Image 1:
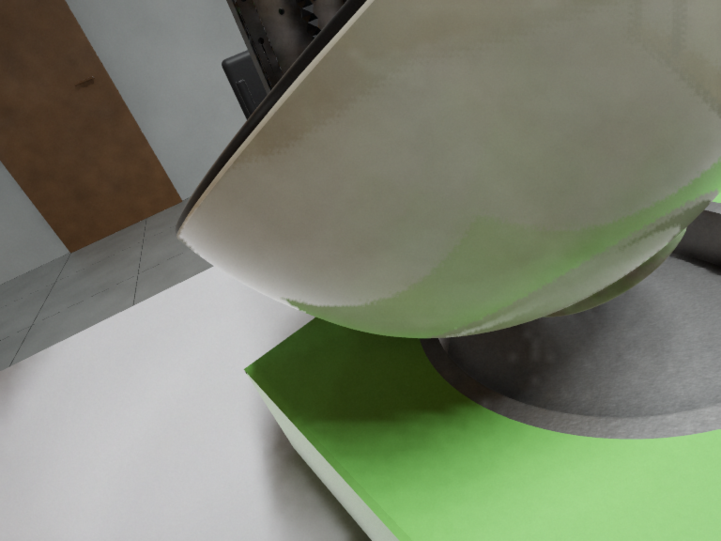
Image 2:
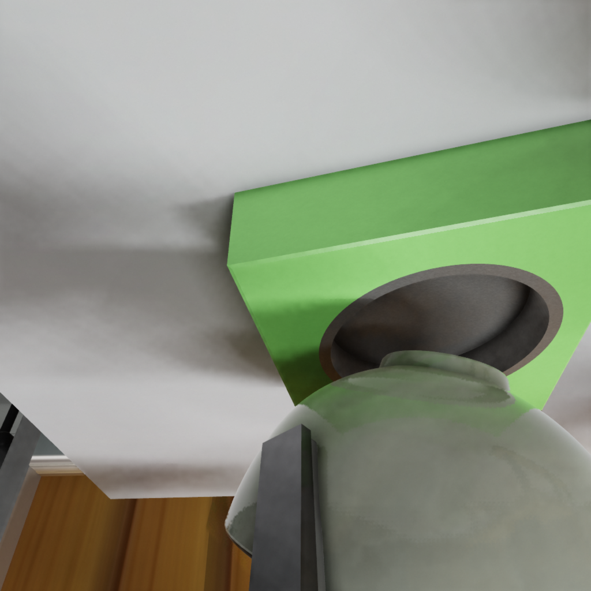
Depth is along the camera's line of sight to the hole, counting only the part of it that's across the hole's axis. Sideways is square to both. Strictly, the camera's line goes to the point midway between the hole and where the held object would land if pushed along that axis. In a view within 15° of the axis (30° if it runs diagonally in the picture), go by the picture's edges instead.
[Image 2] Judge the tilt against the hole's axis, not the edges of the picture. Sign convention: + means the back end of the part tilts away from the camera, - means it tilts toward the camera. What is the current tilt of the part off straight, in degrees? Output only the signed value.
+11
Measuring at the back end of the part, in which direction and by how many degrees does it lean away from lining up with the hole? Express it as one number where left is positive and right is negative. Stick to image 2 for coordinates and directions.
+23°
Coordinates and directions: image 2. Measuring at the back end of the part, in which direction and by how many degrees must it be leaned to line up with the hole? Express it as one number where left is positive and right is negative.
-23°
